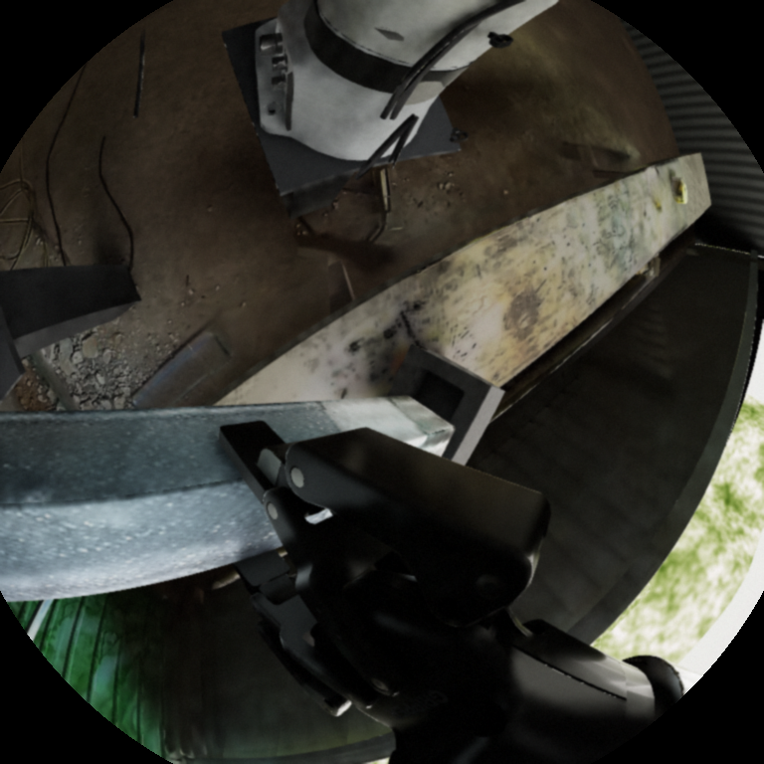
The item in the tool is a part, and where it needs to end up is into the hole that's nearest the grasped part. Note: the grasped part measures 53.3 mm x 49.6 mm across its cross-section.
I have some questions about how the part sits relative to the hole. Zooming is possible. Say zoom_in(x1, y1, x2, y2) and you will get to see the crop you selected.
zoom_in(80, 230, 480, 630)
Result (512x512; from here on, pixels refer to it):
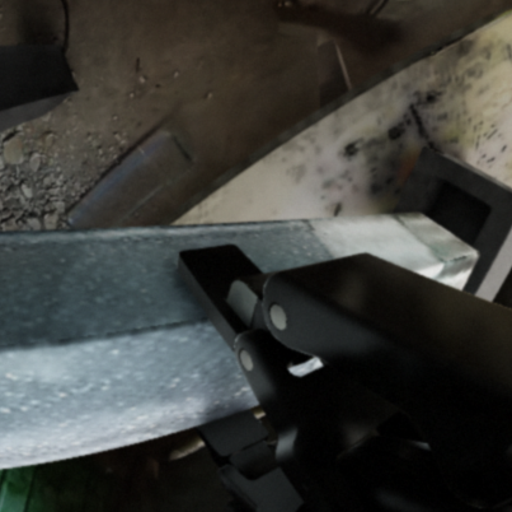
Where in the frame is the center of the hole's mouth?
[443, 226]
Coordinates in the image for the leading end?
[430, 268]
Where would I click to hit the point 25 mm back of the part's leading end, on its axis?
[405, 275]
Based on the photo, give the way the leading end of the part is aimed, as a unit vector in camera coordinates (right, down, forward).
[0.64, 0.00, 0.77]
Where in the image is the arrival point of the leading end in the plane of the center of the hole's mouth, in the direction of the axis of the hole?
[450, 267]
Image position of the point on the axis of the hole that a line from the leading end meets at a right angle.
[423, 223]
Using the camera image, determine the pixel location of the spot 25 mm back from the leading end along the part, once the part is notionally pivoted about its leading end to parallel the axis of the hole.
[404, 268]
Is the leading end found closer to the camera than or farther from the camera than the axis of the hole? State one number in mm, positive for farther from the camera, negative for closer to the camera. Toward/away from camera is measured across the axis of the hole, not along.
-7.1
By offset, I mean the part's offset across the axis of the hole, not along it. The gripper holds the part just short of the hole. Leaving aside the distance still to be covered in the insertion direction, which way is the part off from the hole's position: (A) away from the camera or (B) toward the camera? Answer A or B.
B
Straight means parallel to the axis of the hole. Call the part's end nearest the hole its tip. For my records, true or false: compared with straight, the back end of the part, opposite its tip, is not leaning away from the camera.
True
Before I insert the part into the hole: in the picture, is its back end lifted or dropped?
Dropped
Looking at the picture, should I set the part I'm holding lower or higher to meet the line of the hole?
higher
